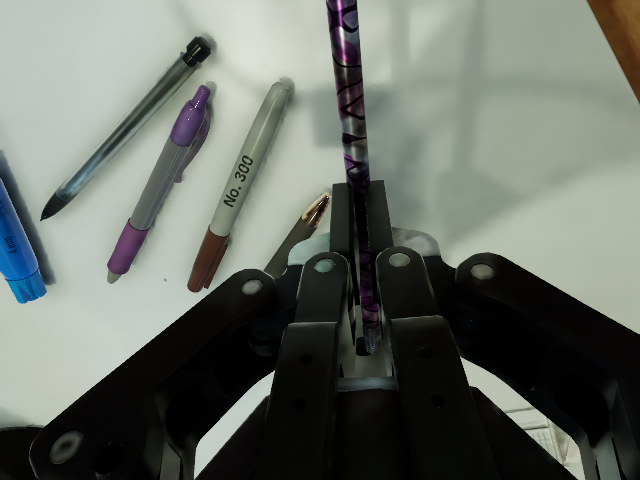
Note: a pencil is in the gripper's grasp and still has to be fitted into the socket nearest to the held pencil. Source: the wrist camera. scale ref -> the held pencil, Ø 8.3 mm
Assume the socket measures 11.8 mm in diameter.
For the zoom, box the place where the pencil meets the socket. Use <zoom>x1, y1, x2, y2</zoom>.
<zoom>330, 280, 430, 380</zoom>
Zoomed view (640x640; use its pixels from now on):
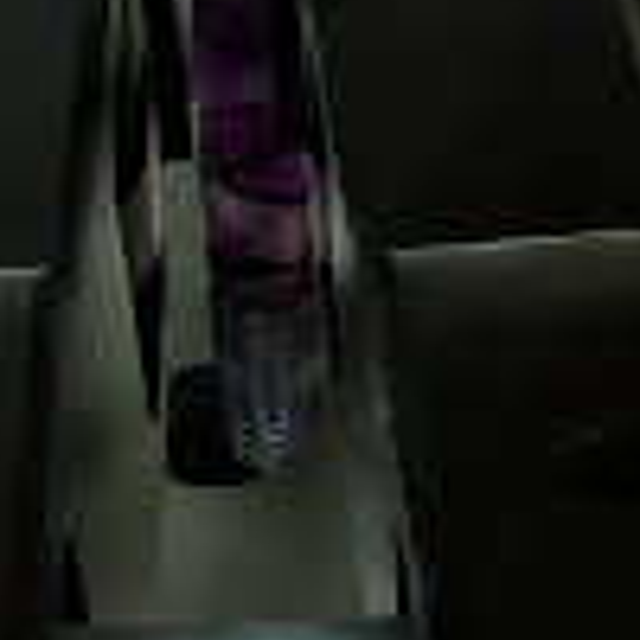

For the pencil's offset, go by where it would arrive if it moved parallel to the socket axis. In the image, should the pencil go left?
Yes

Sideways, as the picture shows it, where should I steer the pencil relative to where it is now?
Further left

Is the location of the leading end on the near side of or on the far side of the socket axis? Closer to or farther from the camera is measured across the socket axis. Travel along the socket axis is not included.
near side

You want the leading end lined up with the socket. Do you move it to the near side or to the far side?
far side

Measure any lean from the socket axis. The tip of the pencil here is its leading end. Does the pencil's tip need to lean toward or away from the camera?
It needs to lean toward the camera.

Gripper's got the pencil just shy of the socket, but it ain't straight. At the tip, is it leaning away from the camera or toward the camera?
Away
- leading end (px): [281, 436]
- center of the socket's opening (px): [214, 424]
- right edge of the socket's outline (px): [295, 417]
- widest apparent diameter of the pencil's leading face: 115 px
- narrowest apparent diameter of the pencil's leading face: 94 px
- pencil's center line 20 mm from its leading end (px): [264, 255]
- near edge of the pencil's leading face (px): [286, 484]
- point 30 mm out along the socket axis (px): [178, 124]
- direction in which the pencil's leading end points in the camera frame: [0.14, 0.78, 0.61]

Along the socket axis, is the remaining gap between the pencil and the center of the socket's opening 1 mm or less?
yes
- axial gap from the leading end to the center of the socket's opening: 0.4 mm
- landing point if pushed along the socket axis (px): [281, 439]
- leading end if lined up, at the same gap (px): [214, 421]
